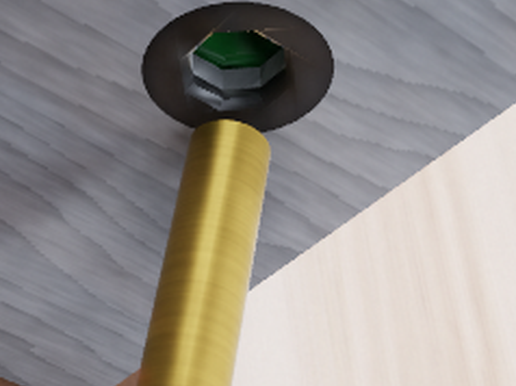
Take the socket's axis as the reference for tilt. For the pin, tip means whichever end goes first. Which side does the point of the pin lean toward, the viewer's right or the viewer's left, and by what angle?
The viewer's right, 7.6°
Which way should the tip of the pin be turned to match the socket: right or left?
Left
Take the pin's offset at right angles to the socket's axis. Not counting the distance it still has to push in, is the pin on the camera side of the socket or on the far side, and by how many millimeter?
On the far side, 7.9 mm.
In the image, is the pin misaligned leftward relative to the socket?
Yes
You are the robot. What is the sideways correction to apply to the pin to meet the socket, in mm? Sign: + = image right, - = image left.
+0.7 mm
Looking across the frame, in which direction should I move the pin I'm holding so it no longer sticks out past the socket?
To the right.
